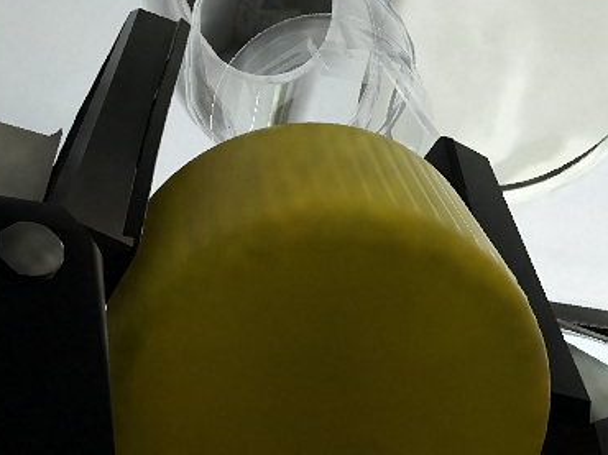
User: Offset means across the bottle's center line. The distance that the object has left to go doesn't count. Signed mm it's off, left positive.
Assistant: 9 mm
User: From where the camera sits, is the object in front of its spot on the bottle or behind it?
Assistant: in front
